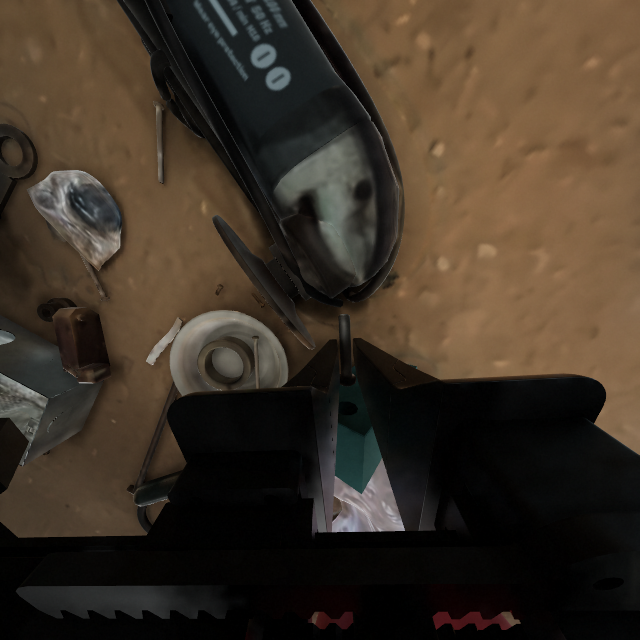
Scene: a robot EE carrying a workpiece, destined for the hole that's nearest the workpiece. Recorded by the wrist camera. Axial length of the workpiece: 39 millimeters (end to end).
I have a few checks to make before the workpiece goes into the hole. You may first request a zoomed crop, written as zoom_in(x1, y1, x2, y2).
zoom_in(270, 300, 410, 440)
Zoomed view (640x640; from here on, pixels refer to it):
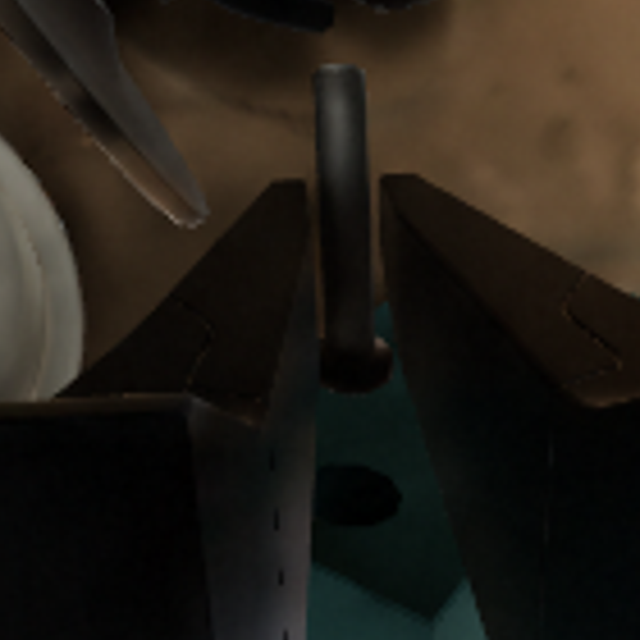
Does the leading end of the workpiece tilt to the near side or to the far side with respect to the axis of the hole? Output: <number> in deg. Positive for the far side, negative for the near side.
1
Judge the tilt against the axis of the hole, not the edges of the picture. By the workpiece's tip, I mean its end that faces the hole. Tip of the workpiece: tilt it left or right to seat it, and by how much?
Left by 4°
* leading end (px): [351, 383]
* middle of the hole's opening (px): [349, 493]
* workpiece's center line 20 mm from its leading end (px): [345, 226]
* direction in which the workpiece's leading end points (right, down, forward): [0.06, 0.98, 0.20]
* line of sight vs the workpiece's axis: 61 degrees
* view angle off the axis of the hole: 56 degrees
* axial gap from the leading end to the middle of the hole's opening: 1.5 cm
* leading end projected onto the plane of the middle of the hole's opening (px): [348, 491]
